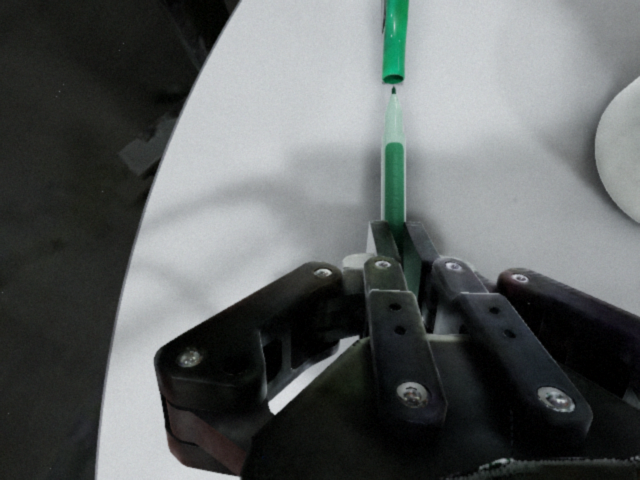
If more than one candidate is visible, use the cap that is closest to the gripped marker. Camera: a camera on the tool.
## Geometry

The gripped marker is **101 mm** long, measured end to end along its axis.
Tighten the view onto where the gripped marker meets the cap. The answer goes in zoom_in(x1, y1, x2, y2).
zoom_in(340, 50, 440, 150)
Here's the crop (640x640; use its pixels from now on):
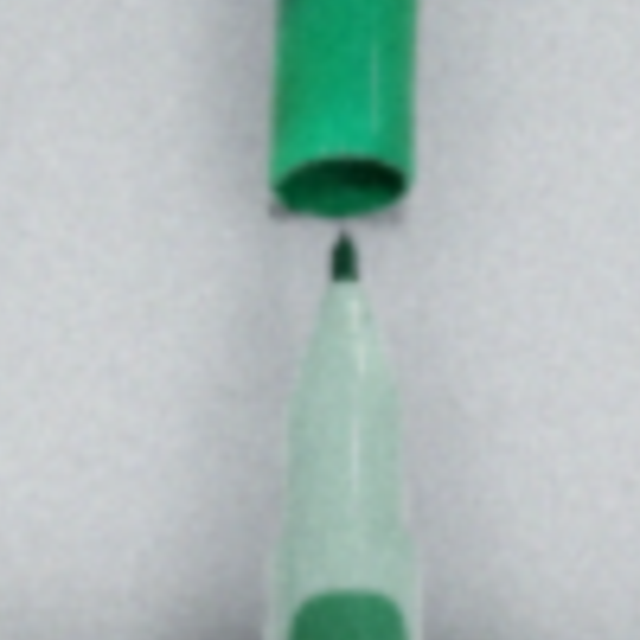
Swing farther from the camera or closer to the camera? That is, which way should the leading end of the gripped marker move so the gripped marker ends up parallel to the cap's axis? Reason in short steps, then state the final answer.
Leading end at (343, 227)
20 mm back along its center line: (343, 487)
If it were straight, that would be at (340, 504)
The difference has a component of 14.1 px closer to the camera
At about 4.9 px/mm, that's 14.1 / 4.9 = 2.9 mm
Its rear end leans asin(2.9 / 20) = 8° that way, so its leading end points farther from the camera
Answer: Closer
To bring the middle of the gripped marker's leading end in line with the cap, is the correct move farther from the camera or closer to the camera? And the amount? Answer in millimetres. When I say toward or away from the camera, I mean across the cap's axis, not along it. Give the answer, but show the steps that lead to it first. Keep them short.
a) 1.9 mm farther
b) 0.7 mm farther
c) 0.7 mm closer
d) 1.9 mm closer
Leading end at (343, 227), cap at (341, 186)
Gap along the axis ≈ 3.8 mm
Pushed straight in, it lands at (344, 174)
Its miss has a component of 12.0 px closer to the camera
Scale that way ≈ 6.43 px/mm
Offset = 12.0 / 6.43 = 1.9 mm
Answer: a
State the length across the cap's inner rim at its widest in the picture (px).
127 px
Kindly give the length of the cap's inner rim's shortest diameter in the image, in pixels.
57 px
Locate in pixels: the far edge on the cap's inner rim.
(341, 215)
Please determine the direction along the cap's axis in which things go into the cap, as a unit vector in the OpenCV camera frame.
[0.02, -1.00, 0.07]
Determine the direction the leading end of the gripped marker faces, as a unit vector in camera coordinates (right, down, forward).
[0.04, -0.98, 0.21]
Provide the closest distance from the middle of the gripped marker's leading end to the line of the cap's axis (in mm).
1.9 mm
